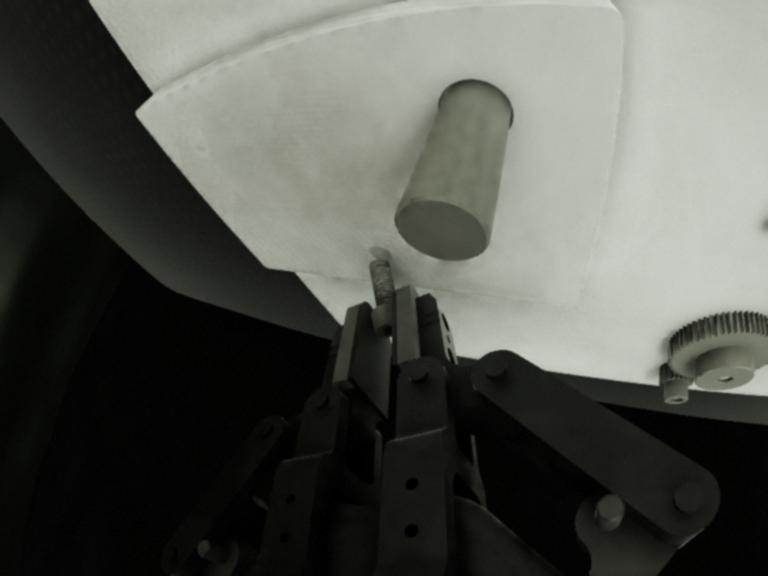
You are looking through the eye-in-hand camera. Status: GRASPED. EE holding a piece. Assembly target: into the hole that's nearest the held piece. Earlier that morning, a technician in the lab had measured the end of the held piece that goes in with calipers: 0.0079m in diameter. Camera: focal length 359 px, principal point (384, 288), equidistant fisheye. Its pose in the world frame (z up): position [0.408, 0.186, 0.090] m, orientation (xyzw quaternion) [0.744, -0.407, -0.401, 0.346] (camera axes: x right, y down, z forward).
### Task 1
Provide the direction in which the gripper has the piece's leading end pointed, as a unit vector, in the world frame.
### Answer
[-0.22, 0.42, -0.88]
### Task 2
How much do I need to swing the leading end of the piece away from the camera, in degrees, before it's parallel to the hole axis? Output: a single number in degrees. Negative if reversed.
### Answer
-10
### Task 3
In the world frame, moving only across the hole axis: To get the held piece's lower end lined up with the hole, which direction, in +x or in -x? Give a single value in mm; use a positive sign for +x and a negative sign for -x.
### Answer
3.0
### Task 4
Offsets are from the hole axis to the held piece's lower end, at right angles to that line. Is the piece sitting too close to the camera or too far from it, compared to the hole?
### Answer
Too far
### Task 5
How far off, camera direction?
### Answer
3.2 mm too far from the camera.
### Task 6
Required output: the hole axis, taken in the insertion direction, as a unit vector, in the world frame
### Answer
[0.00, 0.00, -1.00]
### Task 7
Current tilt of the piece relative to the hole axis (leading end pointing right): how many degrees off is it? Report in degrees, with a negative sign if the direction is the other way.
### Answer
-27
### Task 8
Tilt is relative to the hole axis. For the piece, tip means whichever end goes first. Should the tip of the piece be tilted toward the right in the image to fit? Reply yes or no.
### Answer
yes
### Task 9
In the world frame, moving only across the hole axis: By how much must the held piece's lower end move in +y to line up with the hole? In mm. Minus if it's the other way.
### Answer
1.5
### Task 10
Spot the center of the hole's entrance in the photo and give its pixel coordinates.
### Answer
(380, 254)
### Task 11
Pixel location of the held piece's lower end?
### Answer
(379, 264)
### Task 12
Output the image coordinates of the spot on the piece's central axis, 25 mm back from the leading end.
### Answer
(390, 323)
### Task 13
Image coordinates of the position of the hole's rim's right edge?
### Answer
(391, 258)
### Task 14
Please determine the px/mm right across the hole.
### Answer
2.6
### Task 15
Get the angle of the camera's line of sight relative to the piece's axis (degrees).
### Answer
56°
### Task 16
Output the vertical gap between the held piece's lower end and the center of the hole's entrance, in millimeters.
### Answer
2.6 mm
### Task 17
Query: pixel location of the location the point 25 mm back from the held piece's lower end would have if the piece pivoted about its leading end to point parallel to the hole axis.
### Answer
(356, 322)
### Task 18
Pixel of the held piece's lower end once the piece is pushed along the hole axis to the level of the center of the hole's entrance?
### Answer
(381, 259)
